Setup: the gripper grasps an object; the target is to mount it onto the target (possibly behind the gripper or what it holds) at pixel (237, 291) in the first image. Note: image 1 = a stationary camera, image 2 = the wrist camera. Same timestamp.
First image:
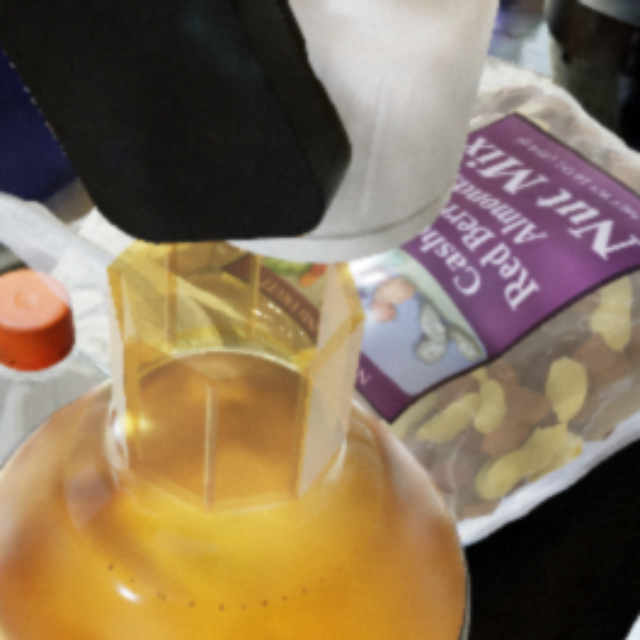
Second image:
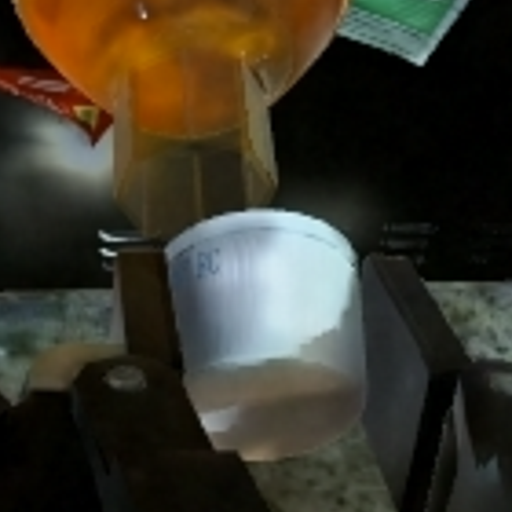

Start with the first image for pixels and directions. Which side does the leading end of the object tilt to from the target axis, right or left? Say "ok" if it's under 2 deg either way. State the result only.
ok
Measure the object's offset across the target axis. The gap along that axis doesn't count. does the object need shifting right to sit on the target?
no
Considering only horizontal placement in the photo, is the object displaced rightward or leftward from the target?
It's displaced rightward.
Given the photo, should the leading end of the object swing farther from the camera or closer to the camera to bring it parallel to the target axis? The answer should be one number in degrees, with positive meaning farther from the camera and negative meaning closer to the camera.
-3
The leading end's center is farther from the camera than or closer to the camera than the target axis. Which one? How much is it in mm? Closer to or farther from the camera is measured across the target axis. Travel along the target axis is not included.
7.4 mm farther
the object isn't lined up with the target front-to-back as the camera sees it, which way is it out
back, away from the camera
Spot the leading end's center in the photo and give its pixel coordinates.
[302, 140]
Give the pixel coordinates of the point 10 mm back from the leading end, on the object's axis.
[312, 58]
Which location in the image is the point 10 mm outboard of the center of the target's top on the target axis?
[241, 217]
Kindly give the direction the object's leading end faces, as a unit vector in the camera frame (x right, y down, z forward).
[-0.20, 0.54, 0.82]
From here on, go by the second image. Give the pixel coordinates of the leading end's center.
[255, 275]
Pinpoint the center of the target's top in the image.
[195, 194]
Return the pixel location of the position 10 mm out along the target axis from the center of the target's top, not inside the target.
[199, 243]
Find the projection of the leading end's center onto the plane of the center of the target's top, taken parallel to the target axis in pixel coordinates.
[247, 207]
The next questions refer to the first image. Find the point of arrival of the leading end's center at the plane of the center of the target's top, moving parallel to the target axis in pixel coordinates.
[292, 242]
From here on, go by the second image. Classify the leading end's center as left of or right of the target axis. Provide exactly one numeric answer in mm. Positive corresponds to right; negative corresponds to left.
8.0
